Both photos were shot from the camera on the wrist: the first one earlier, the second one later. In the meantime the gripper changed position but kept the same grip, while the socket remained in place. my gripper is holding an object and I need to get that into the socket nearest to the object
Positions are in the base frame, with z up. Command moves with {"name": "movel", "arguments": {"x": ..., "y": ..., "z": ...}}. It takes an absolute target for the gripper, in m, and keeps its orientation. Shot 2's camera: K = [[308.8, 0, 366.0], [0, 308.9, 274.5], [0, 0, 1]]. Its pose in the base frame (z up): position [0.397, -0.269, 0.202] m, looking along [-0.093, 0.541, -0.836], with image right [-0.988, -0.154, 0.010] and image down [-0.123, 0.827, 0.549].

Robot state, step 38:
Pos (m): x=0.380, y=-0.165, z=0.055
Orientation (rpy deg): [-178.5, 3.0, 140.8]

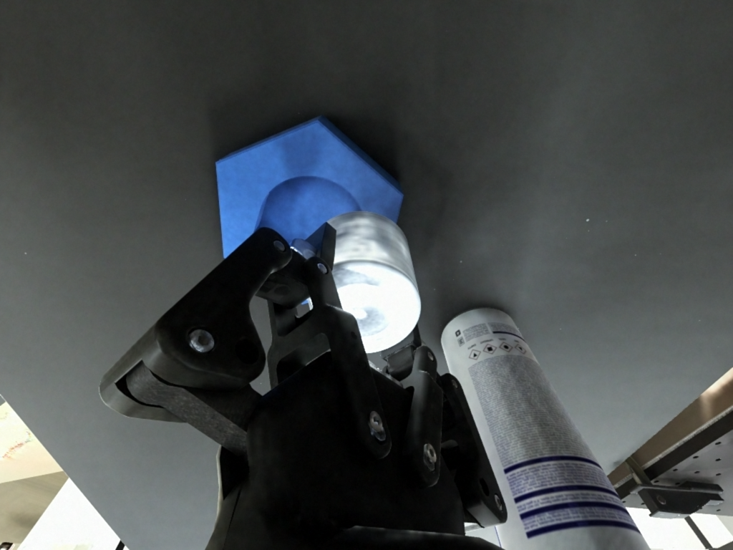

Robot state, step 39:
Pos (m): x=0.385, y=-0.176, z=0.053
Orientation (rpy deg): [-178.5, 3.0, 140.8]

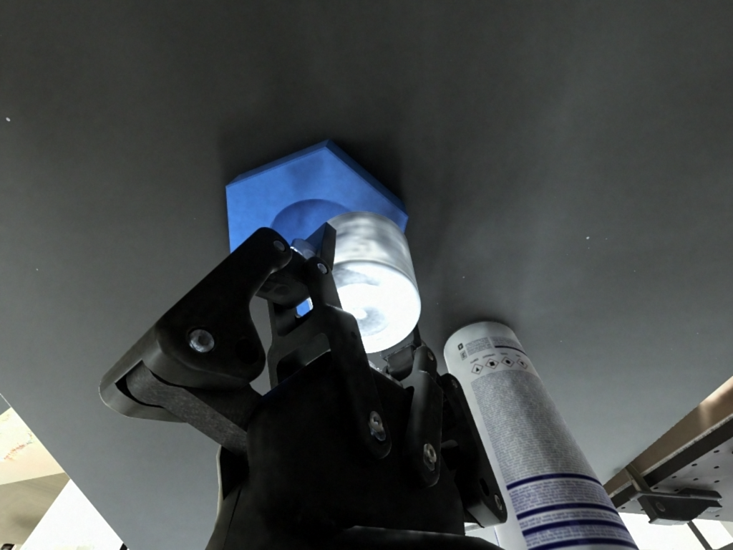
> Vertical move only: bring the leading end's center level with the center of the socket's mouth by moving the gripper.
{"name": "movel", "arguments": {"x": 0.385, "y": -0.176, "z": 0.051}}
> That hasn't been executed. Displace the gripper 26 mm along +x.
{"name": "movel", "arguments": {"x": 0.411, "y": -0.176, "z": 0.053}}
